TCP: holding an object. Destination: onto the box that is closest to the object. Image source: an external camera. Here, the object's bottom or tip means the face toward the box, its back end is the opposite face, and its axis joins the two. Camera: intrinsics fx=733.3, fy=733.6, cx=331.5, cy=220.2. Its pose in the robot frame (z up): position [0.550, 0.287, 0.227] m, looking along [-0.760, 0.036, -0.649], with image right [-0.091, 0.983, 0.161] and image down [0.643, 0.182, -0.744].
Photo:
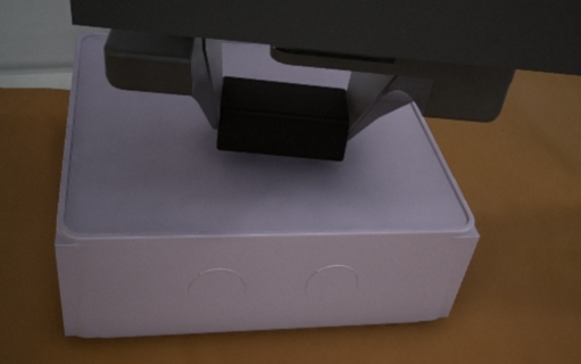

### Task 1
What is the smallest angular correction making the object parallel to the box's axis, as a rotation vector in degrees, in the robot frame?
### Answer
[-1, 1, 0]
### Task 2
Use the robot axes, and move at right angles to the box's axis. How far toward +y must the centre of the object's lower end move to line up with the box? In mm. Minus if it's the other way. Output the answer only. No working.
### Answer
-10.9
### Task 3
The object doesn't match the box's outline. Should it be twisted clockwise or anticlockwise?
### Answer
anticlockwise
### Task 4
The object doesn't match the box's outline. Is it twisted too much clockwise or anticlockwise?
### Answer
clockwise
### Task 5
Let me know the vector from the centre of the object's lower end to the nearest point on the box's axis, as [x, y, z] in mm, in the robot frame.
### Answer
[-13.4, -10.9, 0.0]
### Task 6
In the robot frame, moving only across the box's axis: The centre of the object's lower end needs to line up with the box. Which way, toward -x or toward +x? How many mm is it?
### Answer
-x, 13.4 mm
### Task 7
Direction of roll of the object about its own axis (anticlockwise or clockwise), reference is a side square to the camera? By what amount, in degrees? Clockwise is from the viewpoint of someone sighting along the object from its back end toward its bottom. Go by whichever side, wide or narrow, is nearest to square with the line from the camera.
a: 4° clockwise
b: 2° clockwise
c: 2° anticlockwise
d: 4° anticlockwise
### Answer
d
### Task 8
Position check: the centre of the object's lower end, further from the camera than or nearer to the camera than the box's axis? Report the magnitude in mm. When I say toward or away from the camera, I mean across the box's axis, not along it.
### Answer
Nearer, 14.3 mm
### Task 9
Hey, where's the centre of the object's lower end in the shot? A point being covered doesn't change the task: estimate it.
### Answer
(280, 139)
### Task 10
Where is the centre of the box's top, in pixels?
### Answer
(258, 123)
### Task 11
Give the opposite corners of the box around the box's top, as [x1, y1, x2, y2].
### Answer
[61, 35, 474, 236]
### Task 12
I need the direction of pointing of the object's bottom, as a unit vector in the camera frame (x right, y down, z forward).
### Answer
[-0.15, 0.76, 0.63]
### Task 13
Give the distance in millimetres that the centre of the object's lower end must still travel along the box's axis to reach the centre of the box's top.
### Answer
3.2 mm
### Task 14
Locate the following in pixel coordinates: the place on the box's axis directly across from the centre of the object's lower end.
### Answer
(259, 116)
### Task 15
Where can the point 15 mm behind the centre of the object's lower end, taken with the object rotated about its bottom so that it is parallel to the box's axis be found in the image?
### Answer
(284, 108)
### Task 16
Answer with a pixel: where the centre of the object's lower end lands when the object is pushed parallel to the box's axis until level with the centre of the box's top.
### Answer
(279, 145)
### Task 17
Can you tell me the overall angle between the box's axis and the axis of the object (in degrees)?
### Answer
1°
